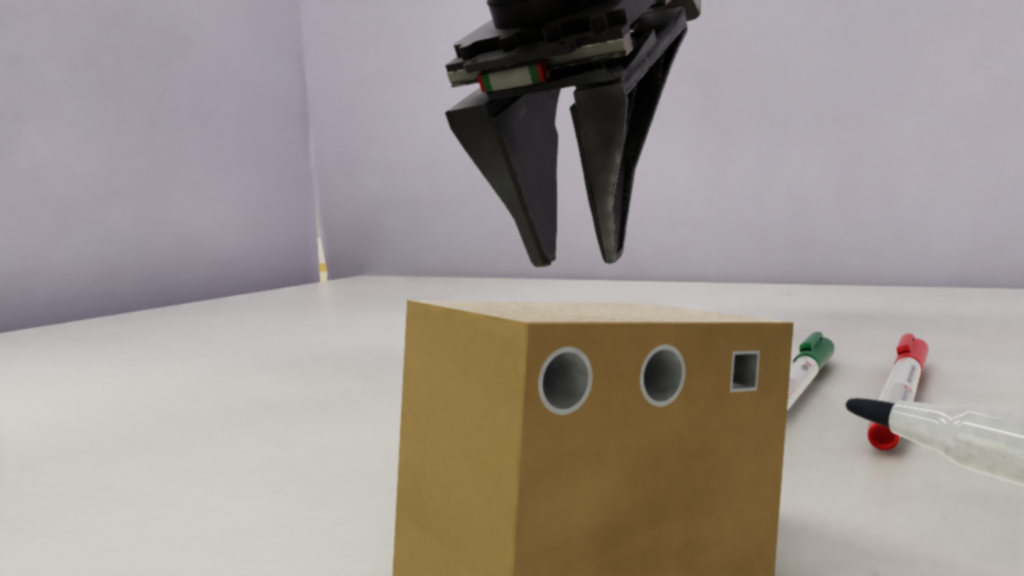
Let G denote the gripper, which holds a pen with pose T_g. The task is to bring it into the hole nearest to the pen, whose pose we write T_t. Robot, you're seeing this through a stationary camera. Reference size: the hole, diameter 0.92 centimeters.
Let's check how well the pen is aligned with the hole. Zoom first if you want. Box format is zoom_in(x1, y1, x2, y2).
zoom_in(540, 96, 1020, 576)
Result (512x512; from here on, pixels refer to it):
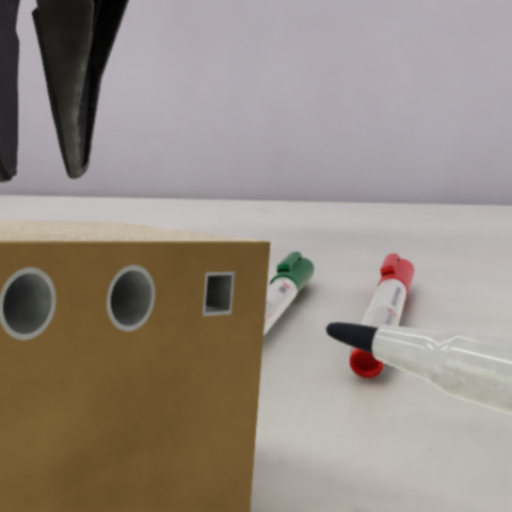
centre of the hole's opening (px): (131, 298)
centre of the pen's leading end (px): (327, 328)
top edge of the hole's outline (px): (137, 270)
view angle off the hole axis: 45.7 degrees
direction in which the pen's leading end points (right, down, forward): [-0.64, -0.14, 0.76]
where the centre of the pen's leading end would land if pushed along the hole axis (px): (138, 288)
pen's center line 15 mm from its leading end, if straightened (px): (441, 352)
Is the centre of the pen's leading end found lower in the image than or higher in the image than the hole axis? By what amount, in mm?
higher, 2 mm
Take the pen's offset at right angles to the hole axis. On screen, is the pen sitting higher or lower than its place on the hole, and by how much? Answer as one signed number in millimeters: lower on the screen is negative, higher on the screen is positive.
+2 mm
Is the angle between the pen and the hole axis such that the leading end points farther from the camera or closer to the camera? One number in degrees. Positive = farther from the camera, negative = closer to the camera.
-6.6
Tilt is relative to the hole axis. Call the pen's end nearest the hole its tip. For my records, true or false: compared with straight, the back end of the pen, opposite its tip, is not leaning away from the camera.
False
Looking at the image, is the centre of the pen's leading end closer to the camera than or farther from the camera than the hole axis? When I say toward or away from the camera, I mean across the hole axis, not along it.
farther
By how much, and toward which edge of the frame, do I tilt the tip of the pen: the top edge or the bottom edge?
2.6° toward the bottom edge
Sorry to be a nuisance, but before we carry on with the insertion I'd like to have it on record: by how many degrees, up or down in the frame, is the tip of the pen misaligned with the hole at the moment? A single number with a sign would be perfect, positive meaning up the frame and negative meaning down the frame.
+2.6°
